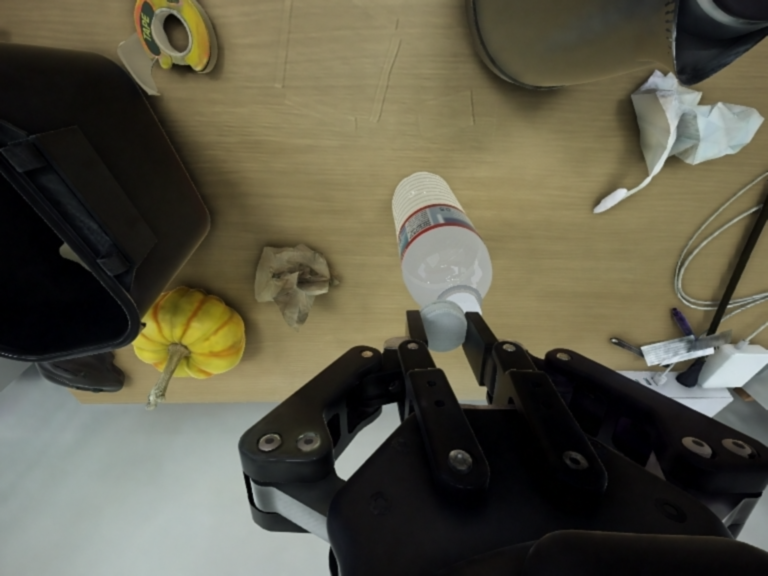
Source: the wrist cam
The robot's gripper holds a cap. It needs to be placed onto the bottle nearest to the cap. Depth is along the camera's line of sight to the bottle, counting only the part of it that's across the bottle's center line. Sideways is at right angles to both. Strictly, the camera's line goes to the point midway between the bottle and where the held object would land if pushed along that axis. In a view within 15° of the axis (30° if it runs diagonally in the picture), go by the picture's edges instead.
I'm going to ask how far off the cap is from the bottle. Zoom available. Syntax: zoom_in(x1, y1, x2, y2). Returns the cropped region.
zoom_in(370, 240, 510, 380)
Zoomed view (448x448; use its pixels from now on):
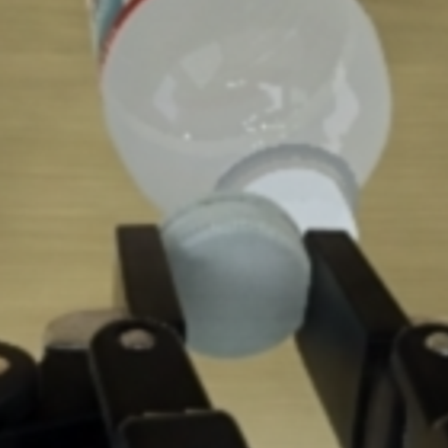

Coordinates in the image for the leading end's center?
(223, 260)

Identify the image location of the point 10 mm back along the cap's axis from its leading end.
(232, 291)

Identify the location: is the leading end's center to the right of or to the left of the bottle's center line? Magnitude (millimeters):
Left, 13.2 mm

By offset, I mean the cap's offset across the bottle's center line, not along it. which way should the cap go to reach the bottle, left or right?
right

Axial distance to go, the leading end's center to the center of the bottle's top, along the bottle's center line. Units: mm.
8.8 mm

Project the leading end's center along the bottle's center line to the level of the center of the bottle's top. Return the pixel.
(215, 227)

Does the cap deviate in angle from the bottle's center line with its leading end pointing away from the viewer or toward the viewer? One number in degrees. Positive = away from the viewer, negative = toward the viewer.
11

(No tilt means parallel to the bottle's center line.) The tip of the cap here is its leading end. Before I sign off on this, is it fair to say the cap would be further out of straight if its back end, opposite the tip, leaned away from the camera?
No

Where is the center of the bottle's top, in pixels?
(297, 245)

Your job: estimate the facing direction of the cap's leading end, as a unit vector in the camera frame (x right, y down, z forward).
[0.02, -0.43, 0.90]

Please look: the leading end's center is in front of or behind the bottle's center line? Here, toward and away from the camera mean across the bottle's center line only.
In front

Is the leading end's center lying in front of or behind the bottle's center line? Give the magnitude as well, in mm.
In front, 10.1 mm
